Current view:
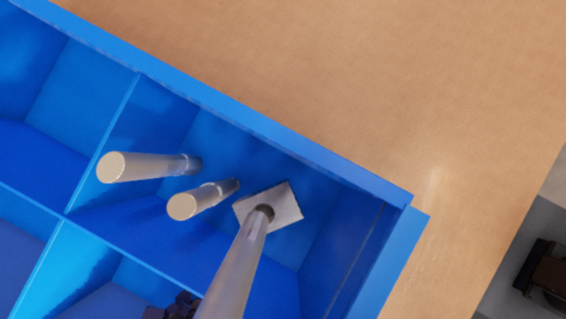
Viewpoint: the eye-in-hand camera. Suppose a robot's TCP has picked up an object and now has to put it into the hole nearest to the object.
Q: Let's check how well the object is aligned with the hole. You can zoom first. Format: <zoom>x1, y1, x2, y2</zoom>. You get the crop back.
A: <zoom>210, 180, 310, 280</zoom>
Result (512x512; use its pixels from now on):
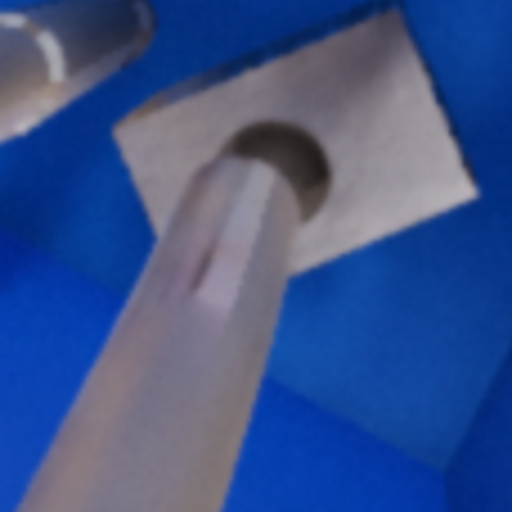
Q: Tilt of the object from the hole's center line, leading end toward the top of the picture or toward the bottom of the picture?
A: up
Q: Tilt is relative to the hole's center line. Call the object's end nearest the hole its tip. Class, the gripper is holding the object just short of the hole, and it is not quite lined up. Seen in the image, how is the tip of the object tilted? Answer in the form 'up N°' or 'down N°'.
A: up 11.2°
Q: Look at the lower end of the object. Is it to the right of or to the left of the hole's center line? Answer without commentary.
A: left
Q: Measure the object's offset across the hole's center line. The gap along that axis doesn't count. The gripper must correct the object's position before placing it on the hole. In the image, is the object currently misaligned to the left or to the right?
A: To the left
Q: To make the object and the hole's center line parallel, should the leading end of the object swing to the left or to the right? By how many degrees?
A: left, 2.7°
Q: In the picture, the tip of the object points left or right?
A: right
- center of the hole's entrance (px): [271, 177]
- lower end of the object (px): [241, 206]
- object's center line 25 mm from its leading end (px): [210, 284]
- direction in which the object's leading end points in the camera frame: [0.06, -0.18, 0.98]
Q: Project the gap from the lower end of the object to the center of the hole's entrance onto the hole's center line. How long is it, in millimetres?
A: Can't tell exactly when looking along the axis: roughly 10 to 33 mm. A look from the side would help.
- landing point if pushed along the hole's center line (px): [257, 174]
